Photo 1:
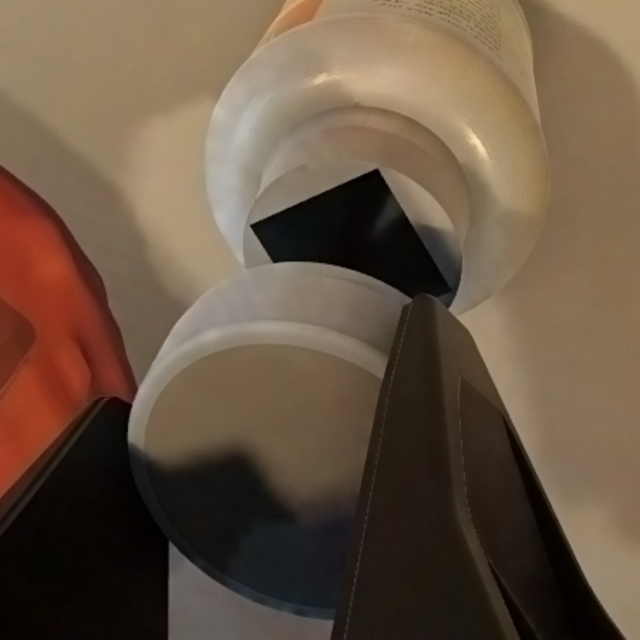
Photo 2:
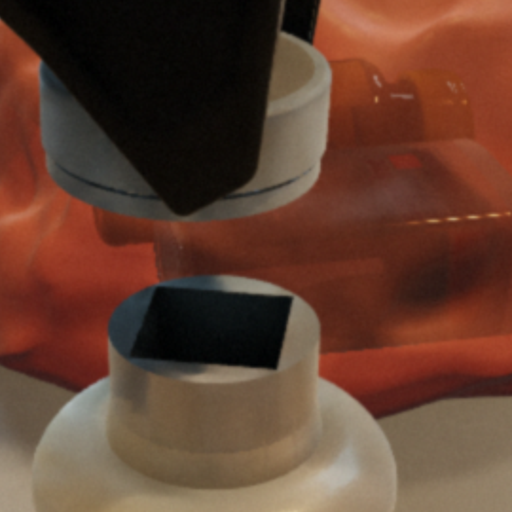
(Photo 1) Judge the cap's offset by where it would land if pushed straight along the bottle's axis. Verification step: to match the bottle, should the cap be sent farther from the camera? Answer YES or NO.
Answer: NO
